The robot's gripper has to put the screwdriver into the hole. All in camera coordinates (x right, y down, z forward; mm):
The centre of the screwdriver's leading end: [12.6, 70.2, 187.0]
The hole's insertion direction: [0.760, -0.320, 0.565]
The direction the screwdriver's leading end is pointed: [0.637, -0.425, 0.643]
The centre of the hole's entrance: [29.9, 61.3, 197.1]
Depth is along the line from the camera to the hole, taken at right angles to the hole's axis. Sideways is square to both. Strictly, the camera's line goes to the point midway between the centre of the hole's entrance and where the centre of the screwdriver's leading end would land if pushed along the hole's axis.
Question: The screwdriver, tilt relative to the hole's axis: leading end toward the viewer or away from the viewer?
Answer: away
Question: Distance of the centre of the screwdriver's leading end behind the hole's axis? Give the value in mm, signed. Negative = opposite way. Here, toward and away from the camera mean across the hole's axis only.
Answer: 3.0
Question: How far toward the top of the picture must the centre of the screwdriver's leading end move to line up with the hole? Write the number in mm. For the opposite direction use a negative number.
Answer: 0.5
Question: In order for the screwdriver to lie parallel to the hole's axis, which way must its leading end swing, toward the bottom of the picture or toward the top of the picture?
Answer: down
